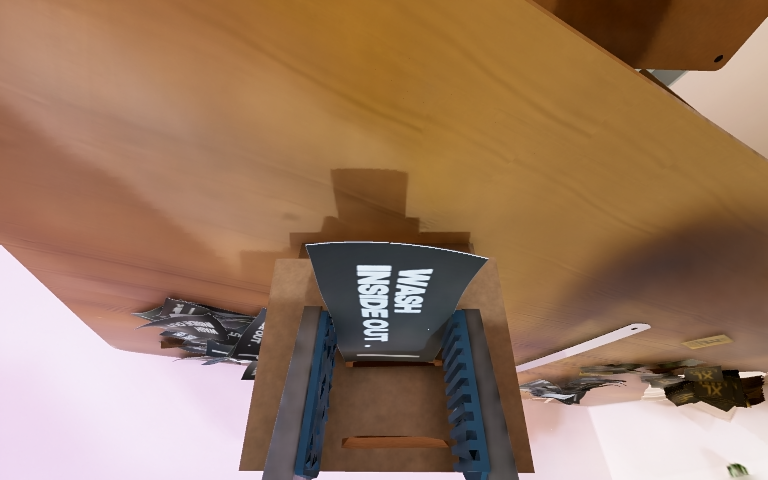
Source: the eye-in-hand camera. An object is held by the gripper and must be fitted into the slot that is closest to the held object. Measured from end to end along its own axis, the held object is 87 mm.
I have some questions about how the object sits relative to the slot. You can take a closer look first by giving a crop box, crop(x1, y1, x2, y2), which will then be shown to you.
crop(270, 170, 580, 480)
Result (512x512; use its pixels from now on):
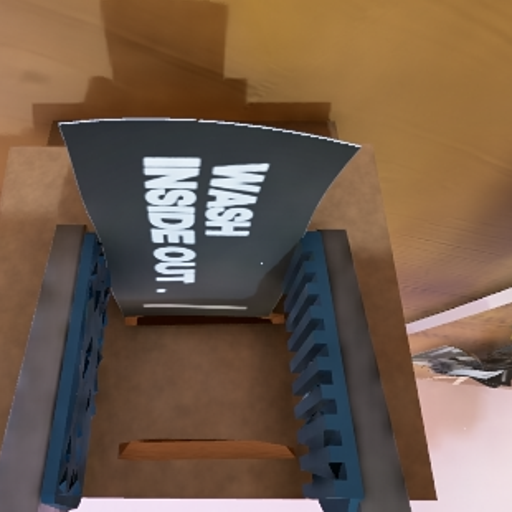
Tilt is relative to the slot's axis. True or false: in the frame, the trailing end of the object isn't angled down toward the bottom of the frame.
True
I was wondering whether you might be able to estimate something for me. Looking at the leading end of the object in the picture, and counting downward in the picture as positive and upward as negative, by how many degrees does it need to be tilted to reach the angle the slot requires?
-12°
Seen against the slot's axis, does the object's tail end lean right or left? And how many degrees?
Right, 2 degrees
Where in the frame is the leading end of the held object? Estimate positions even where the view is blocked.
[196, 315]
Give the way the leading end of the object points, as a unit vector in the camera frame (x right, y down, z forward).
[0.00, 0.62, 0.79]
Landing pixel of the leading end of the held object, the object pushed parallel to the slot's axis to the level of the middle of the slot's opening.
[196, 315]
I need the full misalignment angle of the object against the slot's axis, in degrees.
12 degrees
